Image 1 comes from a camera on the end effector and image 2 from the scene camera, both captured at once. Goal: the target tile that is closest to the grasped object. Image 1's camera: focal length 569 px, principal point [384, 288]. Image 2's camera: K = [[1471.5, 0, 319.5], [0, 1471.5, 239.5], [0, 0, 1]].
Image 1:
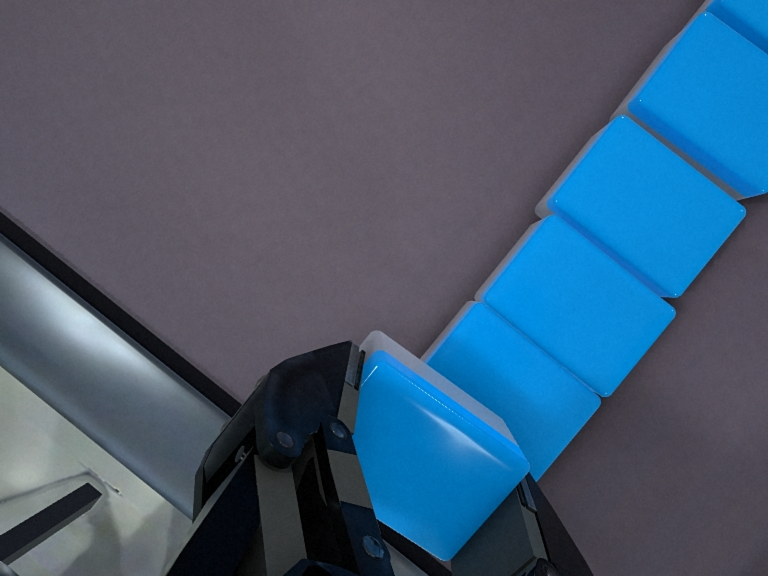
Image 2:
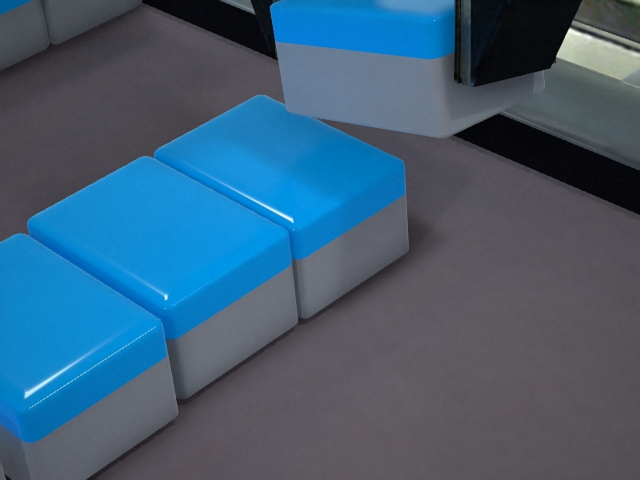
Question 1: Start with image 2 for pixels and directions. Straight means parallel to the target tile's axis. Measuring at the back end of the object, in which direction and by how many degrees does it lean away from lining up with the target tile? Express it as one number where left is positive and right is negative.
+4°
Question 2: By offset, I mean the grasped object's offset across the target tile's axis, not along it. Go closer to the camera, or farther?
Closer.
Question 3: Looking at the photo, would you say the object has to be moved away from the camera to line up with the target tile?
No
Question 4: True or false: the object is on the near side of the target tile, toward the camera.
False
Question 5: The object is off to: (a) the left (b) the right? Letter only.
b
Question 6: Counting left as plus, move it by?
32.9 mm
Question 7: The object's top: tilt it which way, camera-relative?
Toward the camera.
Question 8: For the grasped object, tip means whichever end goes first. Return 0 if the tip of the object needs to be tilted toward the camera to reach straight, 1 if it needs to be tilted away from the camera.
1
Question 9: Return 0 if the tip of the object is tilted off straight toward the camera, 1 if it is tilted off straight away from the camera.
0
